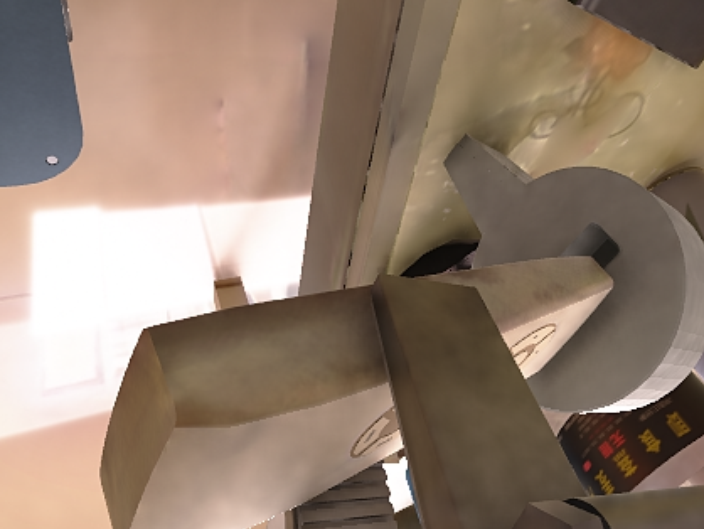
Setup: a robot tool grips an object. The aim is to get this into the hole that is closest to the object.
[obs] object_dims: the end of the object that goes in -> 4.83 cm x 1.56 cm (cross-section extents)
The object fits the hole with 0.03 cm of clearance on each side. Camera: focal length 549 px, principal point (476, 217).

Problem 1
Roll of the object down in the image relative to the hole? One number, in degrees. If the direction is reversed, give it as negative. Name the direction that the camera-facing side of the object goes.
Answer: 1.7

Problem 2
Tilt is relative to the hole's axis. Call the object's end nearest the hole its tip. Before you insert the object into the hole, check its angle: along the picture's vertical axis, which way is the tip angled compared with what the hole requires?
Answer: Up

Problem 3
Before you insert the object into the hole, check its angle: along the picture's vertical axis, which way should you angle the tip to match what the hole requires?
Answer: Down

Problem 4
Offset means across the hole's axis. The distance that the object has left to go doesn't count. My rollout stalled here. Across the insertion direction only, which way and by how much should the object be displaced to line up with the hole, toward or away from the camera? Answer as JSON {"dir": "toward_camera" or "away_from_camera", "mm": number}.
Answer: {"dir": "away_from_camera", "mm": 8.3}

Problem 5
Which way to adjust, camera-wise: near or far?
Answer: Far.

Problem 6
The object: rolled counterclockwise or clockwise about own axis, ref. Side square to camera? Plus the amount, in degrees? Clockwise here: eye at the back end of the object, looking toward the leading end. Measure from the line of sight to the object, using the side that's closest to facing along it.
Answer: 24.9° counterclockwise
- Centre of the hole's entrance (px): (561, 282)
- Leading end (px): (564, 315)
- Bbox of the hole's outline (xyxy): [507, 219, 622, 345]
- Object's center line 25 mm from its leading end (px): (521, 330)
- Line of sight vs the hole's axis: 32.0°
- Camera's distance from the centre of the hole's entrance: 20.3 cm
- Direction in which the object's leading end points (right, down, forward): [0.66, -0.05, 0.75]
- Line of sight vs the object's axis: 34.5°
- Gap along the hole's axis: 6.5 mm
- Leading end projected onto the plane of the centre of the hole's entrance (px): (574, 317)
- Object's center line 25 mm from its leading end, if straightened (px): (523, 306)
